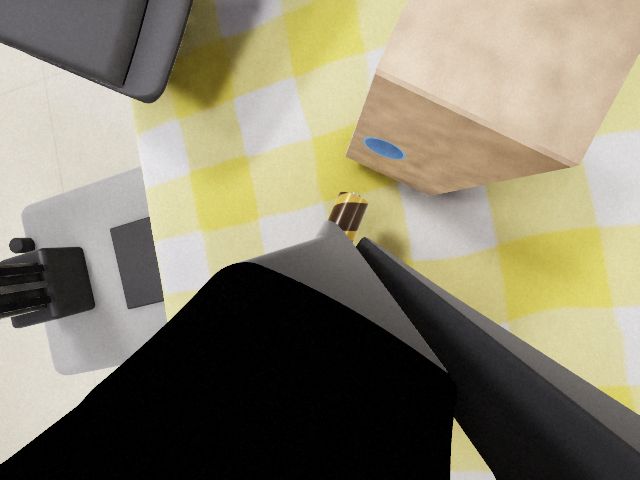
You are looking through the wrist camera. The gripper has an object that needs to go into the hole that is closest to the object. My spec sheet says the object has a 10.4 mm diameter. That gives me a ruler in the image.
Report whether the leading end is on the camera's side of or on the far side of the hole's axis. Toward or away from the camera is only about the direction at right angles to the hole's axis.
Far side
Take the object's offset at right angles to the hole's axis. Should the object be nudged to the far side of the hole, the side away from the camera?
No
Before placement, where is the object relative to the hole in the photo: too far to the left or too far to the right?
It's too far to the left.
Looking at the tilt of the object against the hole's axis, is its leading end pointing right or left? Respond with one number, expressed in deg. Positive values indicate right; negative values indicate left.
-2
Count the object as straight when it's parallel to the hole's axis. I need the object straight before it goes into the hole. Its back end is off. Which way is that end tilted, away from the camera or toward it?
Toward the camera.
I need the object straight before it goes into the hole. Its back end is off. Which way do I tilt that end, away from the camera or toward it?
Away from the camera.
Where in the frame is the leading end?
(355, 194)
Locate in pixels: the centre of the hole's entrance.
(383, 148)
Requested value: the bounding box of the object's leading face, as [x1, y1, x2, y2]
[341, 187, 369, 201]
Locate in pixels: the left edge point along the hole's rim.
(365, 140)
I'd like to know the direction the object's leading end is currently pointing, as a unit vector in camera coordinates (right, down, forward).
[0.38, -0.92, 0.08]
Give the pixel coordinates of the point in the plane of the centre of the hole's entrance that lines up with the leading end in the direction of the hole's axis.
(374, 153)
